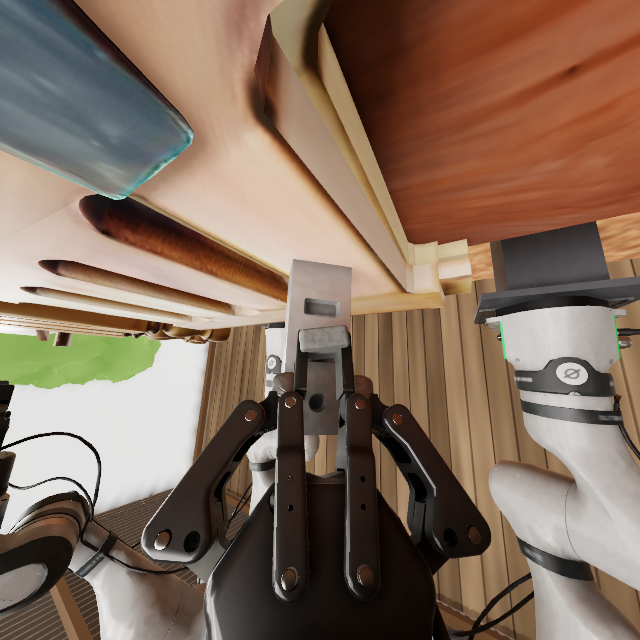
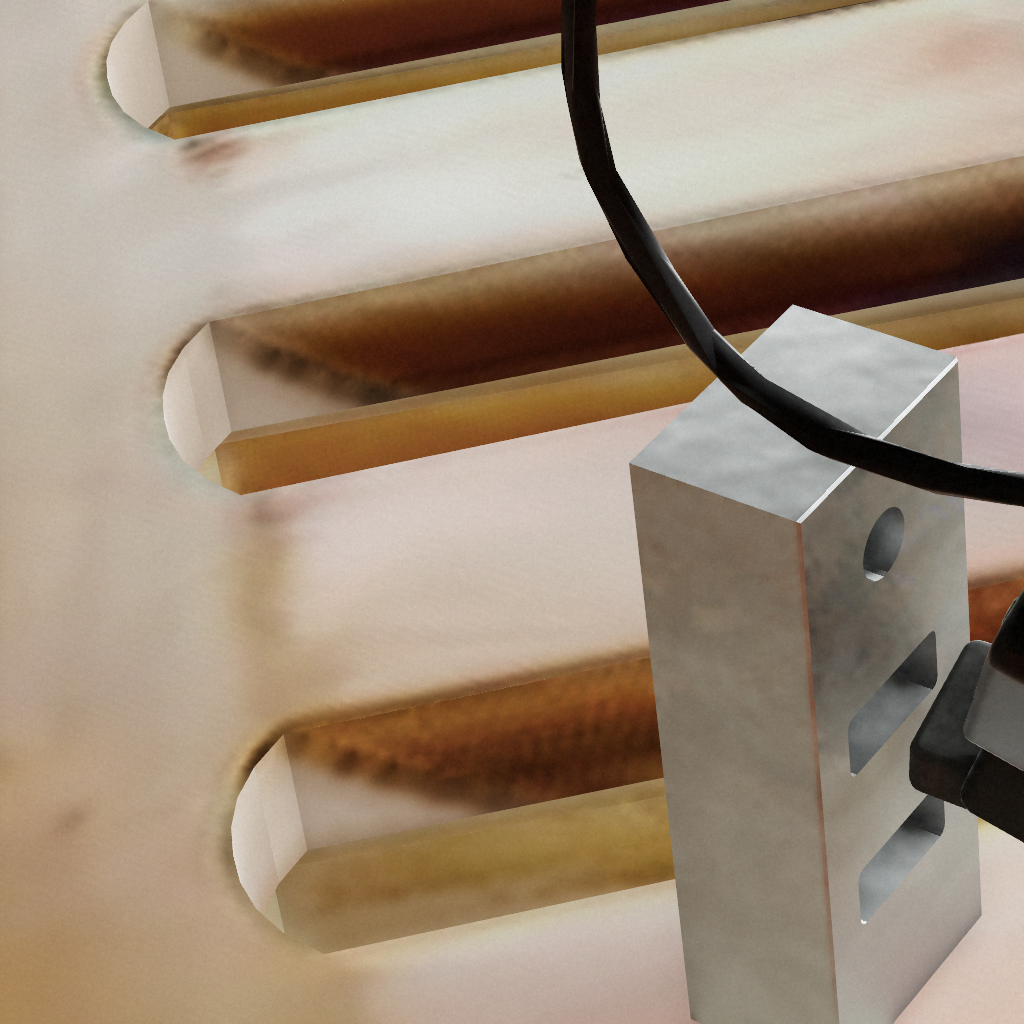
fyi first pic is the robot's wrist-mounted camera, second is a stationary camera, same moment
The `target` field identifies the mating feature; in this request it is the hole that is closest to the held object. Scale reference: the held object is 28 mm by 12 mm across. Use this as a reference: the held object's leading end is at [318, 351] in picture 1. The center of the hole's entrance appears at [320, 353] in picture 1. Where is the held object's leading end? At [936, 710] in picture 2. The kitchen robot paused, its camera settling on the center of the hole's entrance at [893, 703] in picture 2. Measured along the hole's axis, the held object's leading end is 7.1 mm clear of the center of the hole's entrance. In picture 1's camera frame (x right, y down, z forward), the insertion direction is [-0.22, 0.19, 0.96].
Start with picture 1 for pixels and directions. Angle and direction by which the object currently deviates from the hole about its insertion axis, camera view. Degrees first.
9.3° counterclockwise
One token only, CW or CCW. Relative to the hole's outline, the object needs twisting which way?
CW
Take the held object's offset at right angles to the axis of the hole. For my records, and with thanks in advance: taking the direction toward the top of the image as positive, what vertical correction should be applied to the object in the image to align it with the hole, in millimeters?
-0.8 mm
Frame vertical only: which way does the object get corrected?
Toward the bottom
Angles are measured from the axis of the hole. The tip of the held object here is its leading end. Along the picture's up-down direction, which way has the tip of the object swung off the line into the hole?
Downward
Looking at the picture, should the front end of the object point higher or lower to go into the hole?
higher
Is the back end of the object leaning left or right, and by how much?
Left, 7.4°
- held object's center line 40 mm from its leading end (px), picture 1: [324, 337]
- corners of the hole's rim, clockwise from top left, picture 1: [301, 343], [338, 345], [338, 363], [300, 361]
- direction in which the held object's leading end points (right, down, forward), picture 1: [-0.09, 0.34, 0.94]
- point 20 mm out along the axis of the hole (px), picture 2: [992, 740]
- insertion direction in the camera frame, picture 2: [-0.81, -0.30, 0.51]
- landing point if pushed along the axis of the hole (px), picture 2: [901, 697]
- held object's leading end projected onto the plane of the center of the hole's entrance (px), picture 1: [316, 352]
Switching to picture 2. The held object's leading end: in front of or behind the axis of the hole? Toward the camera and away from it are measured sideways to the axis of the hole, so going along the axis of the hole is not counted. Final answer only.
behind
